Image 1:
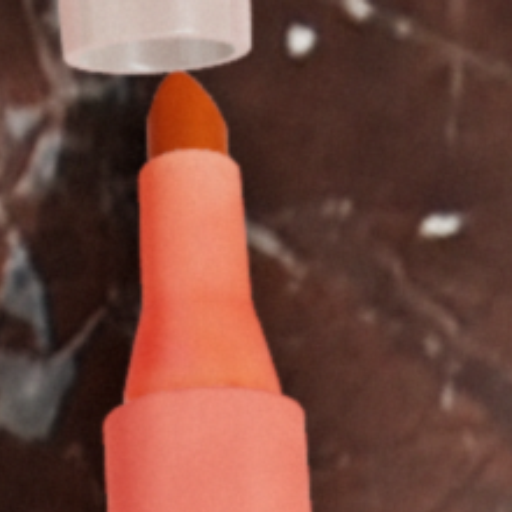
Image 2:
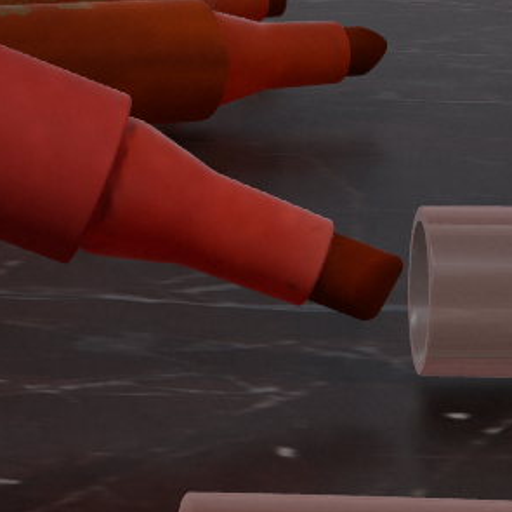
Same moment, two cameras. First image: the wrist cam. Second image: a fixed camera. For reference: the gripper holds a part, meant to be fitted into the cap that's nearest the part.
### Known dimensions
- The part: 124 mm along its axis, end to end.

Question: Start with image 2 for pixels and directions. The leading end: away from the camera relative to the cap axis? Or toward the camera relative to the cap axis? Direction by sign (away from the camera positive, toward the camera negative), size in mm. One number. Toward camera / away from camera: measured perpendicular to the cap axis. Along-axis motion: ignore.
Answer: -1.9
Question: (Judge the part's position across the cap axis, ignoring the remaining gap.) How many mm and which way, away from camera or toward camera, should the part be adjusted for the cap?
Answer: 1.9 mm away from the camera.
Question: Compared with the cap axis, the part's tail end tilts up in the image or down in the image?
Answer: up
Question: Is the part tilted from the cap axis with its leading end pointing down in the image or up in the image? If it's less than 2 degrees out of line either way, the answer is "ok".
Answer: down
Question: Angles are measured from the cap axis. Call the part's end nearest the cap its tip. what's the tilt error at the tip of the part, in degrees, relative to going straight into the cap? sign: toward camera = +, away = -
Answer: -4°
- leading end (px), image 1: (184, 86)
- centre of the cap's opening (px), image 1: (157, 55)
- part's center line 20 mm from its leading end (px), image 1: (198, 338)
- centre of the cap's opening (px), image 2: (419, 291)
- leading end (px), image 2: (393, 293)
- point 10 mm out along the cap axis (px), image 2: (300, 290)
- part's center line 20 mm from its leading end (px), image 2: (170, 207)
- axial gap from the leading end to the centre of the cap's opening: 2.4 mm
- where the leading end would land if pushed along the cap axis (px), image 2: (422, 293)
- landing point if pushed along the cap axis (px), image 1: (182, 53)
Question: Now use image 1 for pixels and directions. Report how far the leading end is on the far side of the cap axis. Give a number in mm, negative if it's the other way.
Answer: -0.2
